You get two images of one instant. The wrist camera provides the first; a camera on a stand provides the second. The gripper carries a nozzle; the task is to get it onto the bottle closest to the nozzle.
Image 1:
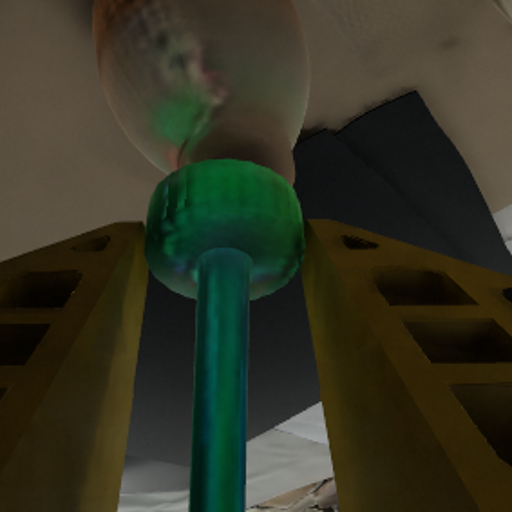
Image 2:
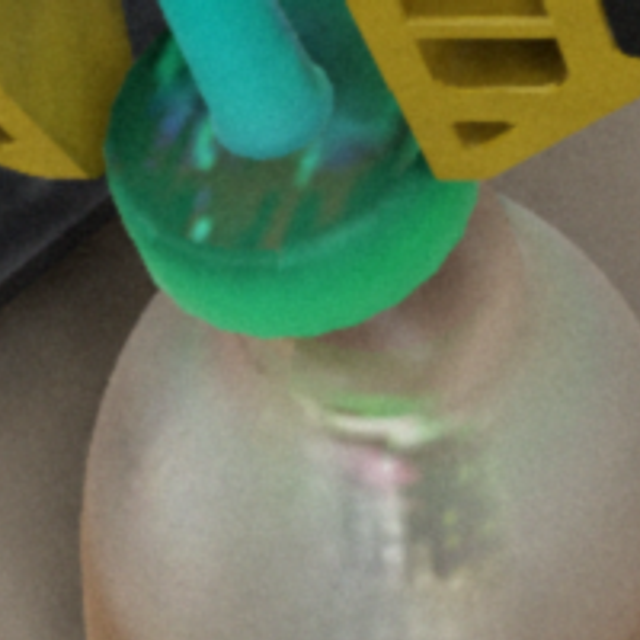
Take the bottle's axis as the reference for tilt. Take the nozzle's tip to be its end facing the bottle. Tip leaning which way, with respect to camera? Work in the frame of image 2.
Toward the camera.
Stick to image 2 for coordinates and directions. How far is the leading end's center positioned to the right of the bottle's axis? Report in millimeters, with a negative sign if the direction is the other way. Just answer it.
-5.6
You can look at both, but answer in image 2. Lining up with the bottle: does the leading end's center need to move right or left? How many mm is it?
5.6 mm right
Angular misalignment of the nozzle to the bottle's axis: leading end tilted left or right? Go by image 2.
right
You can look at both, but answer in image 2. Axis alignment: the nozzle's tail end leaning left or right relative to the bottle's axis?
left
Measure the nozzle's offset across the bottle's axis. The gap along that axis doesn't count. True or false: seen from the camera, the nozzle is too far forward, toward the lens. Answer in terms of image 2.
False
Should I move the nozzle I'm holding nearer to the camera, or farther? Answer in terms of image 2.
I should move it nearer.
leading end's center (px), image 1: (223, 210)
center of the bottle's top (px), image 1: (244, 185)
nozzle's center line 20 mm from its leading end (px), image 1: (224, 300)
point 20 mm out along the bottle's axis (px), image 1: (268, 263)
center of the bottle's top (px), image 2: (375, 237)
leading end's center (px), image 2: (308, 191)
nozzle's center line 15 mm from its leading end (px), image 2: (265, 93)
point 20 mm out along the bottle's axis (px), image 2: (365, 111)
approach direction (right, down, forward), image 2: [-0.02, 0.48, 0.87]
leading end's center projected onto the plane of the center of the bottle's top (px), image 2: (312, 227)
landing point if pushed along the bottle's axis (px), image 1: (218, 188)
